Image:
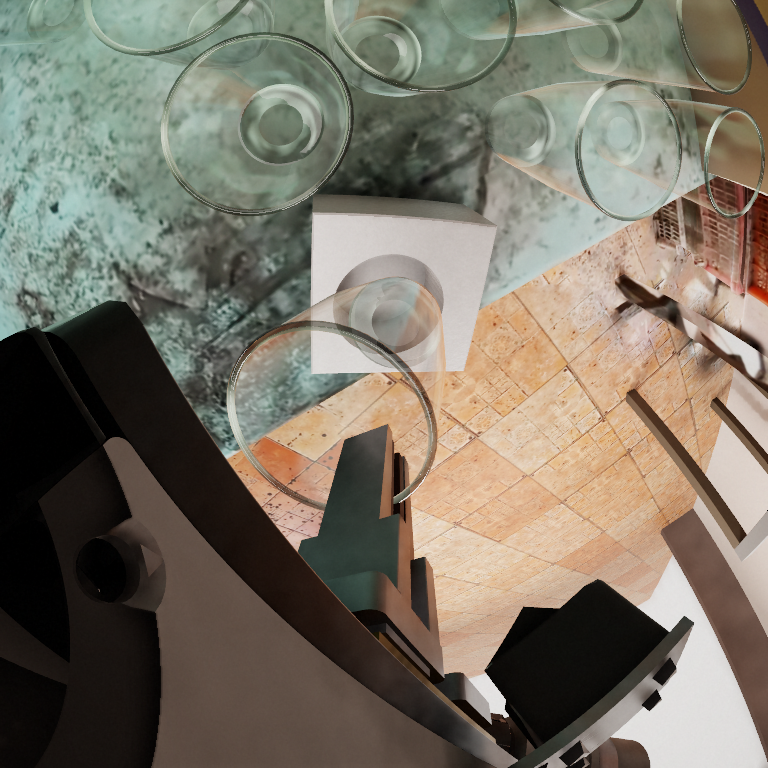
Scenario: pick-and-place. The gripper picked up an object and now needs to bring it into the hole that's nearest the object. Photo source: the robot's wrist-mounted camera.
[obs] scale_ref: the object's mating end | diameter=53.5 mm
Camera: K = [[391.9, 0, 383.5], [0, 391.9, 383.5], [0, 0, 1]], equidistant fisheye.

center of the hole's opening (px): [389, 307]
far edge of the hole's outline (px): [406, 350]
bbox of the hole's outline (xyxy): [332, 254, 443, 354]
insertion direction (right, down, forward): [-0.16, -0.61, 0.78]
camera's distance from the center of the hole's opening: 20.7 cm
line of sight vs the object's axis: 19°
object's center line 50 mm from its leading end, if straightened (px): [420, 379]
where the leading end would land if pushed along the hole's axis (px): [393, 310]
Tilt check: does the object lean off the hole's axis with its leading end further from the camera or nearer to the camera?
further
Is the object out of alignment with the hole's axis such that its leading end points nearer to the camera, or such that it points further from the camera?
further
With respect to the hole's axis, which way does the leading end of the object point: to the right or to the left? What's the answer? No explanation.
right
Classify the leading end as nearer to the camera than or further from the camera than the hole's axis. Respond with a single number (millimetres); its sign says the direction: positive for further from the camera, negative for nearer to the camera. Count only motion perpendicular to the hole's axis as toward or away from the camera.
2.7
